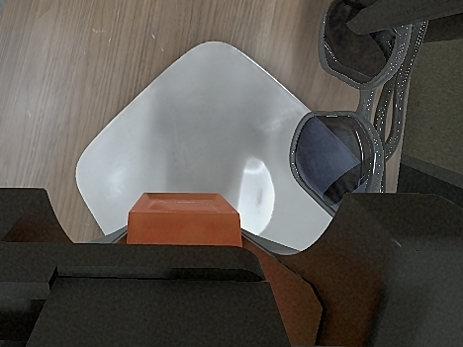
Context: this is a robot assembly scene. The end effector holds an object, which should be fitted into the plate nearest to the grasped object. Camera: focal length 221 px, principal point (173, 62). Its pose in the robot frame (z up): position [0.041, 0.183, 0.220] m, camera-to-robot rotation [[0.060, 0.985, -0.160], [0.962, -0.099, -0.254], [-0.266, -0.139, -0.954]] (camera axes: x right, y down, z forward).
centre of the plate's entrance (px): (210, 189)
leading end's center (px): (181, 239)
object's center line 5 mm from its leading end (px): (182, 242)
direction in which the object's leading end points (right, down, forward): [0.02, 0.37, 0.93]
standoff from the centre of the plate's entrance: 46.8 mm
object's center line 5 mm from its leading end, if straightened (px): (180, 244)
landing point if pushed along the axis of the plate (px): (194, 205)

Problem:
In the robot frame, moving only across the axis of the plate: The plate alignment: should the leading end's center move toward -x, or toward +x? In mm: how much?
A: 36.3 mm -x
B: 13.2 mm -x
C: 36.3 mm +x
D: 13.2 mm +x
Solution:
B

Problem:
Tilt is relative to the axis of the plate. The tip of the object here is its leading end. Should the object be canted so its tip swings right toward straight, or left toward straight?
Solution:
Right

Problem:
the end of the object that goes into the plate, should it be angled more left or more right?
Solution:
right

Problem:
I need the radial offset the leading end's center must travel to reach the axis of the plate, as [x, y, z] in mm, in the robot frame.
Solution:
[-13.2, 14.7, 0.0]

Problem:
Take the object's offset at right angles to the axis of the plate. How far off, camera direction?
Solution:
17.8 mm too far from the camera.

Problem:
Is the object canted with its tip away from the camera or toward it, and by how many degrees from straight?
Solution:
Tip away from the camera, 17°

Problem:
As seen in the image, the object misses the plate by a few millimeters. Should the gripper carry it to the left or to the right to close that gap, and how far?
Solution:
To the right, 8.5 mm

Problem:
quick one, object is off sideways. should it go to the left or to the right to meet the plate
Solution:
to the right

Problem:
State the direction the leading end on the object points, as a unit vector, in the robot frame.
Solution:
[0.21, -0.26, -0.94]
